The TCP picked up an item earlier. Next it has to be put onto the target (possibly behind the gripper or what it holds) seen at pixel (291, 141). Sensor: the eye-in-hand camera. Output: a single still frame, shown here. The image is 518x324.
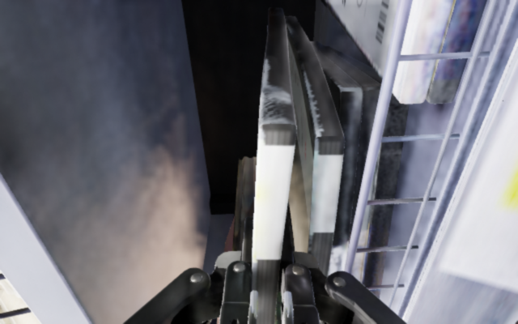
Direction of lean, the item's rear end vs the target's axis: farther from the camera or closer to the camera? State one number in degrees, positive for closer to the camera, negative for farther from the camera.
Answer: -1

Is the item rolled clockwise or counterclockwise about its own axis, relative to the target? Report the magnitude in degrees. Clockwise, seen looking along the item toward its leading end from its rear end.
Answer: 0 degrees

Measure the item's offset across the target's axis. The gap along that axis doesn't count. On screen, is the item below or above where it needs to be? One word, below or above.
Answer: below

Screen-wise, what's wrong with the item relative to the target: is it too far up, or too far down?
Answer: It's too far down on the screen.

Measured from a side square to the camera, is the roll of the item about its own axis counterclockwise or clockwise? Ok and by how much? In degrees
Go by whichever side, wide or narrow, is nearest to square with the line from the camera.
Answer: clockwise, 32 degrees

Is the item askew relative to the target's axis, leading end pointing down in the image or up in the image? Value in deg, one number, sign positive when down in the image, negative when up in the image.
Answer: 5

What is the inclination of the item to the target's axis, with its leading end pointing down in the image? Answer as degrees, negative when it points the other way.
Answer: 5
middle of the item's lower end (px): [280, 148]
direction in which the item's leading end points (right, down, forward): [1.00, 0.05, -0.02]
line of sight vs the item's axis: 87 degrees
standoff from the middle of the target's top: 9.6 mm
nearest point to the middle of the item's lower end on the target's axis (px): [278, 141]
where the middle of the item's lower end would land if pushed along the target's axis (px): [294, 148]
